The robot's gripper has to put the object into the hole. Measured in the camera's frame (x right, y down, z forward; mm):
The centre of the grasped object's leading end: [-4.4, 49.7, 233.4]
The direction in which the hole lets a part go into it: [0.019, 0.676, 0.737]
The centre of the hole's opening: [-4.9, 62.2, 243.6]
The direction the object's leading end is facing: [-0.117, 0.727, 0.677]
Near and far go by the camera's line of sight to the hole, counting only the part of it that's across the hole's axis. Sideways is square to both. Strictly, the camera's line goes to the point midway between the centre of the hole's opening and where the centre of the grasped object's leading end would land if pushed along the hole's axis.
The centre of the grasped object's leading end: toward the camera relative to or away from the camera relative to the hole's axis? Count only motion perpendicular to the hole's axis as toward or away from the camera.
away
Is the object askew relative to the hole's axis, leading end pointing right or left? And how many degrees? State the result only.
left, 8°
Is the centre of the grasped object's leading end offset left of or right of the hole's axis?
right
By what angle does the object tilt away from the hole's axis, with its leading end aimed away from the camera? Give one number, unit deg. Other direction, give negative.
-4
